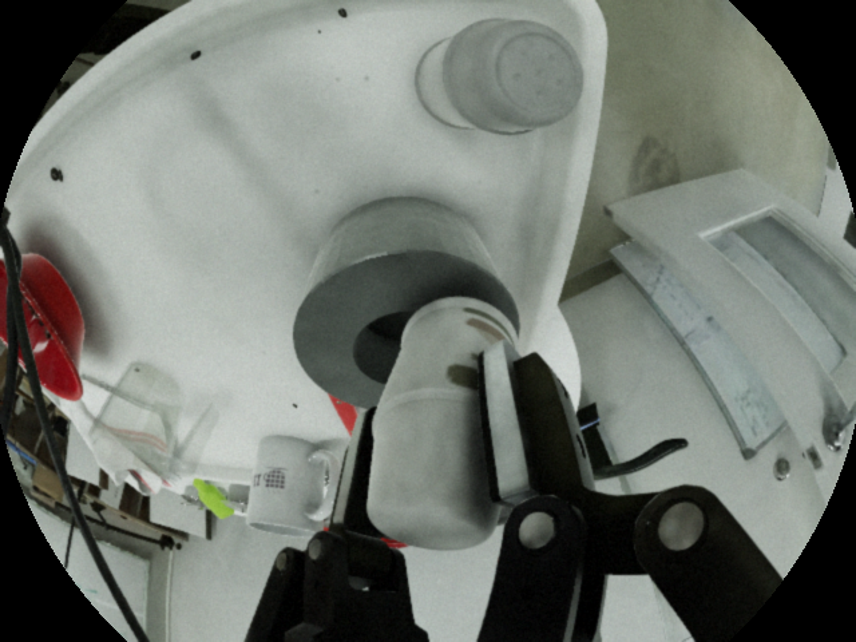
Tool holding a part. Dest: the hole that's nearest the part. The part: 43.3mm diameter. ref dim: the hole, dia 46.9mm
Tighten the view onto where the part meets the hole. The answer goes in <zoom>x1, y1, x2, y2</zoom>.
<zoom>210, 130, 660, 580</zoom>
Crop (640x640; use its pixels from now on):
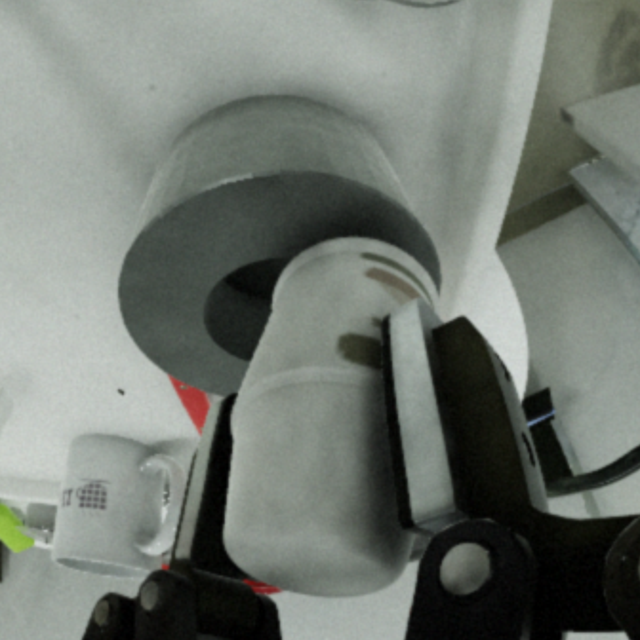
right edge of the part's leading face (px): (439, 308)
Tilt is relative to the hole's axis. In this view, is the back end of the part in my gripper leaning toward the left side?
Yes
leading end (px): (355, 312)
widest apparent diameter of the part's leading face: 166 px
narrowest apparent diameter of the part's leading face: 138 px
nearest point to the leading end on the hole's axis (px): (285, 350)
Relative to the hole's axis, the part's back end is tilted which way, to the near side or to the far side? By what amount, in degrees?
near side, 15°
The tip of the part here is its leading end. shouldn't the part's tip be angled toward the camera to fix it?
yes
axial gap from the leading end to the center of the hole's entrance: 12 mm
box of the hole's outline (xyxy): [203, 257, 360, 364]
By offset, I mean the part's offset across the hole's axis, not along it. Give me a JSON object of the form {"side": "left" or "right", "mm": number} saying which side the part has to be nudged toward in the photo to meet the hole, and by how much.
{"side": "left", "mm": 20}
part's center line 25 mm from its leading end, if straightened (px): (375, 393)
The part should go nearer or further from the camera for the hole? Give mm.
Further, 11 mm.
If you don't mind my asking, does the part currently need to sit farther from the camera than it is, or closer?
farther
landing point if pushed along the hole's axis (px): (347, 280)
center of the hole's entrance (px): (282, 318)
